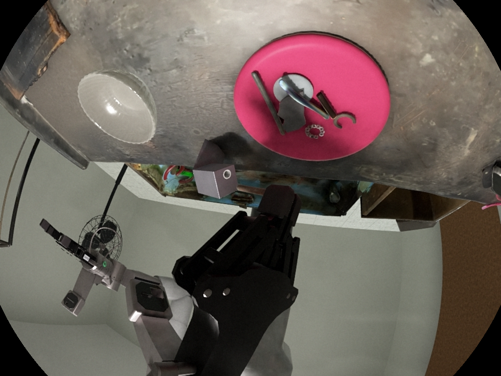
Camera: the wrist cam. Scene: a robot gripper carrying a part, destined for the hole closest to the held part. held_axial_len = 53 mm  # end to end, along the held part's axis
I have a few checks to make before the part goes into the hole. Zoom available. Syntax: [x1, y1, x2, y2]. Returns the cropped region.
[190, 140, 290, 240]
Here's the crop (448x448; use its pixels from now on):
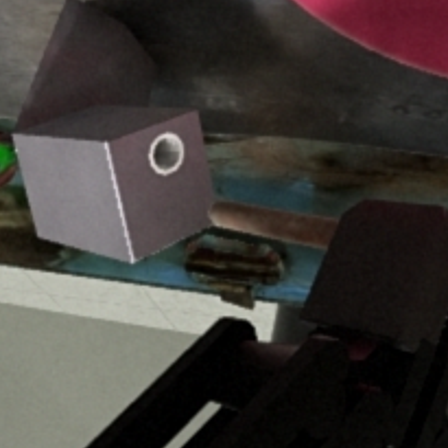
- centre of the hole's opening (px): [166, 153]
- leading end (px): [213, 211]
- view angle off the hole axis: 38 degrees
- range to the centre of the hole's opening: 16.7 cm
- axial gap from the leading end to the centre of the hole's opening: 1.7 cm
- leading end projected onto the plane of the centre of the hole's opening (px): [157, 201]
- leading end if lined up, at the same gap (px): [223, 159]
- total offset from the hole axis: 1.0 cm
